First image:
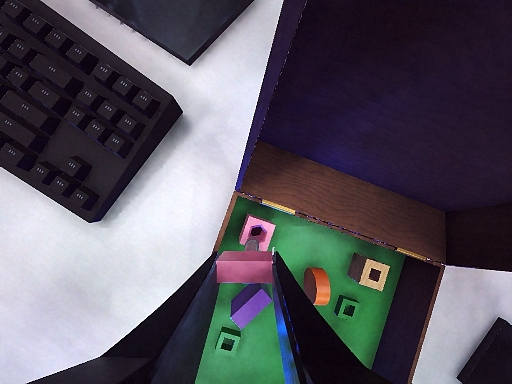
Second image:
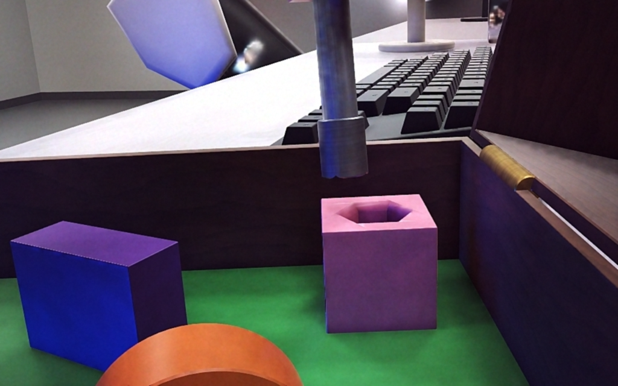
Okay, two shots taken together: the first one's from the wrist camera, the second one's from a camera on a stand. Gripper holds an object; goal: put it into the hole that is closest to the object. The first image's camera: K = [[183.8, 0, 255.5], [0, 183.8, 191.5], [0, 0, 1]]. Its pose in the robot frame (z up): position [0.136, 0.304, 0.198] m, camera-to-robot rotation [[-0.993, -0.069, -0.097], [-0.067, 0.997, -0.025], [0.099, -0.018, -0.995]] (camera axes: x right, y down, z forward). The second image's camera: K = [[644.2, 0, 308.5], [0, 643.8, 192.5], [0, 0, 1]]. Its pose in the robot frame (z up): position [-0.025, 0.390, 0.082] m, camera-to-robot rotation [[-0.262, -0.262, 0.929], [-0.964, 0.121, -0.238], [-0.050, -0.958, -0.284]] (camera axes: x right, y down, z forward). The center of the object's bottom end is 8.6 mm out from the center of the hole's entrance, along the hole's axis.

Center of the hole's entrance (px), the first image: [257, 234]
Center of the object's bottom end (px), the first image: [252, 242]
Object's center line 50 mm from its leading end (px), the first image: [246, 263]
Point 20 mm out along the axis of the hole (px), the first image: [260, 239]
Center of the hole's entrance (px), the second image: [374, 211]
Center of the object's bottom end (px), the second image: [345, 175]
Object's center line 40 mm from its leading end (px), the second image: [331, 8]
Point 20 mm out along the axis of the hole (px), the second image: [372, 130]
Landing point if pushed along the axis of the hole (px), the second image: [346, 208]
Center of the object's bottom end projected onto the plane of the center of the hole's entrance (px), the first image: [252, 240]
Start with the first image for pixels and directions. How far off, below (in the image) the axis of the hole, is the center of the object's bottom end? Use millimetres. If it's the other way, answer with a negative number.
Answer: 5.3
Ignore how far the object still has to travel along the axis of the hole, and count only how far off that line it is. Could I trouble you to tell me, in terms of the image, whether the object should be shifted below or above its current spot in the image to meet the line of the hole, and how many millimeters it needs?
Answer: Above, 5.3 mm
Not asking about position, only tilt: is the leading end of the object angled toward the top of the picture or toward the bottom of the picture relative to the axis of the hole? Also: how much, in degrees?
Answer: Down, 0.6°
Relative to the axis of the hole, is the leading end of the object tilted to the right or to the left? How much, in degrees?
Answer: Right, 8.8°
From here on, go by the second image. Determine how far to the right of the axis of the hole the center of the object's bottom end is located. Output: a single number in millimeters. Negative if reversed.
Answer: -6.8
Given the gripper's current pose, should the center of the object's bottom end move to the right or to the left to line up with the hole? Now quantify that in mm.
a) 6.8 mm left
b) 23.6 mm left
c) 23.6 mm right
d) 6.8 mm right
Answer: d
